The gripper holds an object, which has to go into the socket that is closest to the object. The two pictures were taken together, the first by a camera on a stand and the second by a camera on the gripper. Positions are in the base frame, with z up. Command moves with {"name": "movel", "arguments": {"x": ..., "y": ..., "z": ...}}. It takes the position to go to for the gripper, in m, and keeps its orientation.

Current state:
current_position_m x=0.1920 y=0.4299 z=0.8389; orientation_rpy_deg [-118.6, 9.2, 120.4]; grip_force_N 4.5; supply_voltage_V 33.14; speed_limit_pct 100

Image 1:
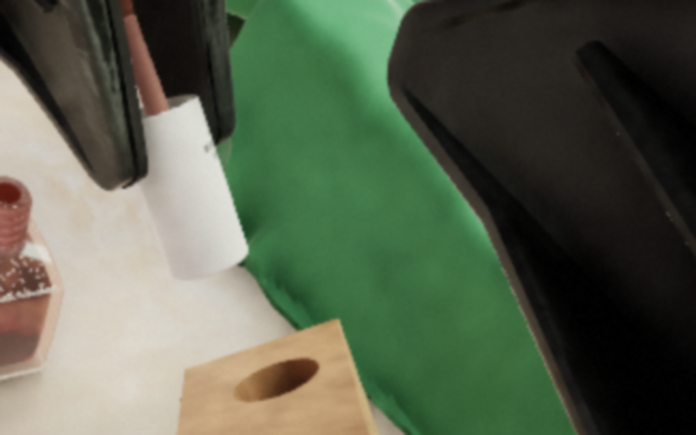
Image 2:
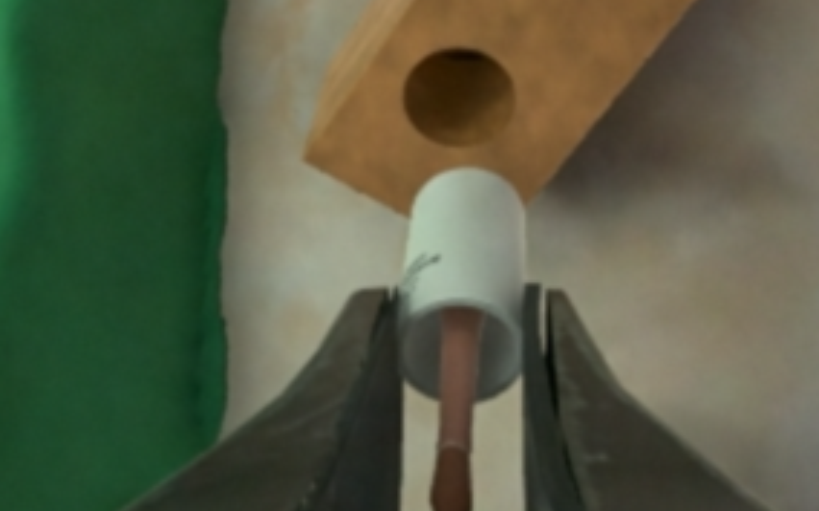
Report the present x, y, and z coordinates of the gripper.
x=0.1920 y=0.4299 z=0.8389
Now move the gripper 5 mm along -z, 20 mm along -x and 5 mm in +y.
{"name": "movel", "arguments": {"x": 0.1720, "y": 0.4349, "z": 0.8339}}
